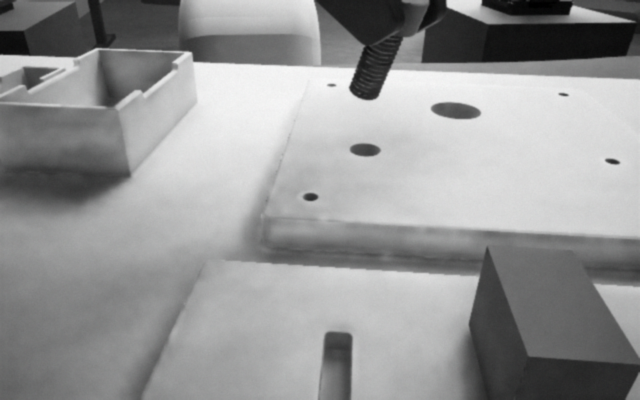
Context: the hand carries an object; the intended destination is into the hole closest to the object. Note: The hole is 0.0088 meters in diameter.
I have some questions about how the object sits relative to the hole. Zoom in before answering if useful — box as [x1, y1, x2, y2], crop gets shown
[290, 0, 490, 200]
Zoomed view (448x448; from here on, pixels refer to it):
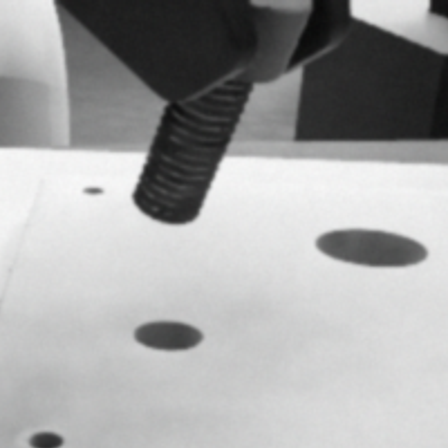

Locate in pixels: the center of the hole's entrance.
(168, 334)

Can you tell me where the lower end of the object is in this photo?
(164, 206)

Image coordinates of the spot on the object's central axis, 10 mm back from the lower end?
(193, 134)

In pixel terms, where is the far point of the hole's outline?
(168, 321)

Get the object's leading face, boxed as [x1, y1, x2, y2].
[131, 186, 197, 227]

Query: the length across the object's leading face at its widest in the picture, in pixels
69 px

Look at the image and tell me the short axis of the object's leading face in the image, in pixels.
35 px

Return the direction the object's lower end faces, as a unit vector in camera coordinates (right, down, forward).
[-0.27, 0.67, 0.69]

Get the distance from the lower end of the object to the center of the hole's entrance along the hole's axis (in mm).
17 mm

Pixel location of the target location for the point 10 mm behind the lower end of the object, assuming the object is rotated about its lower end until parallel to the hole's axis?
(170, 122)

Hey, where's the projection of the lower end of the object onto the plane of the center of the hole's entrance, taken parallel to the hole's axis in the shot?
(156, 338)

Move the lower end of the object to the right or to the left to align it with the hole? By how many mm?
right, 1 mm

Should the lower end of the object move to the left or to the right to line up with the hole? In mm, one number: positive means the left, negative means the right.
-1

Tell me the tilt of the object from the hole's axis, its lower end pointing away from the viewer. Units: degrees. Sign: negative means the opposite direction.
+14

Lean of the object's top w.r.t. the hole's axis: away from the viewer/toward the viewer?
toward

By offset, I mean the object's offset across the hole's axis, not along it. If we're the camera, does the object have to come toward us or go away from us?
away from us

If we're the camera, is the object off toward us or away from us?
toward us

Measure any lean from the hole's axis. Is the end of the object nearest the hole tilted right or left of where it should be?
left

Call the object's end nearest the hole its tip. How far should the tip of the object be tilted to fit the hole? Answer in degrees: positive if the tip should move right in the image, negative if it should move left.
+16°
